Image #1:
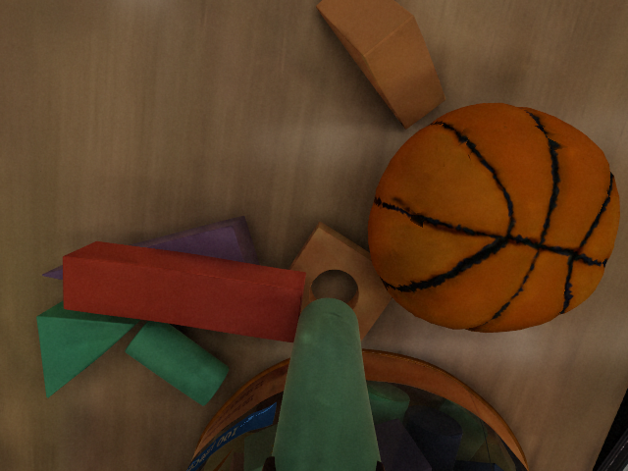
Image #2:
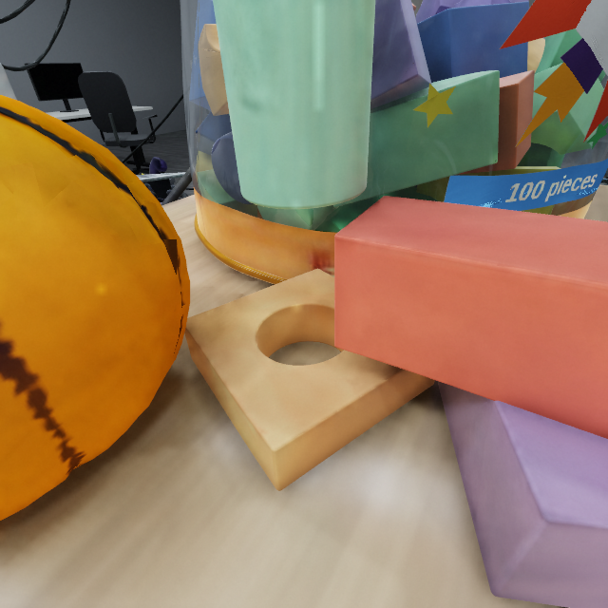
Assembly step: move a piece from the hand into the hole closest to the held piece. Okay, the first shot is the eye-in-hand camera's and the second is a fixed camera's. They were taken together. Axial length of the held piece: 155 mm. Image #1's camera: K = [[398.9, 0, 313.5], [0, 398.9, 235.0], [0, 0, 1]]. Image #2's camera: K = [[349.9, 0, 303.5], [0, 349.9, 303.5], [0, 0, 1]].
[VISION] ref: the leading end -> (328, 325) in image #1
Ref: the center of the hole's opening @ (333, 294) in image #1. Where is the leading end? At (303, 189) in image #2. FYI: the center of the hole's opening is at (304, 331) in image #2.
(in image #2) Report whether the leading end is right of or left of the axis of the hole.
Right
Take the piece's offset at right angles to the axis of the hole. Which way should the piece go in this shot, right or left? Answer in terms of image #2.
It should go left.
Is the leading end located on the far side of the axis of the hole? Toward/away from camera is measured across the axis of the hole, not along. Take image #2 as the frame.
No
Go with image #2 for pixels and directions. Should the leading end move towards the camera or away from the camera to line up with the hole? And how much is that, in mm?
3.1 mm away
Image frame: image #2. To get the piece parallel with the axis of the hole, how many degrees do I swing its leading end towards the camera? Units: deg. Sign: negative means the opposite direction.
1
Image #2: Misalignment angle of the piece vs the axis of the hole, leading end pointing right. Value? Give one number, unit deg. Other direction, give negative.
1
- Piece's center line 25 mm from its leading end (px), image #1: (327, 345)
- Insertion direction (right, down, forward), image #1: [0.06, -0.24, 0.97]
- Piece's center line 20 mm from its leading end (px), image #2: (299, 113)
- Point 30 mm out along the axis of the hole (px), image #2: (301, 263)
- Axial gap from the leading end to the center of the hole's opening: 56.1 mm
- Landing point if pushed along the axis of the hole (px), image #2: (308, 336)
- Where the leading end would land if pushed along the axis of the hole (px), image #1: (330, 291)
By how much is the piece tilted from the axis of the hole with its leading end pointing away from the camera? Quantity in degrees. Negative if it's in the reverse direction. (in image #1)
1
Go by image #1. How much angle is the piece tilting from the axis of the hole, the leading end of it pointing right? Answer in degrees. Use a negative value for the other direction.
-1
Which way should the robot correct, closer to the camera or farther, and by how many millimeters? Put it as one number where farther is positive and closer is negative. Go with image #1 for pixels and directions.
+2.2 mm
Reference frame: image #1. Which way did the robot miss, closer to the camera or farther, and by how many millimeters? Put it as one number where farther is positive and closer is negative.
-2.2 mm
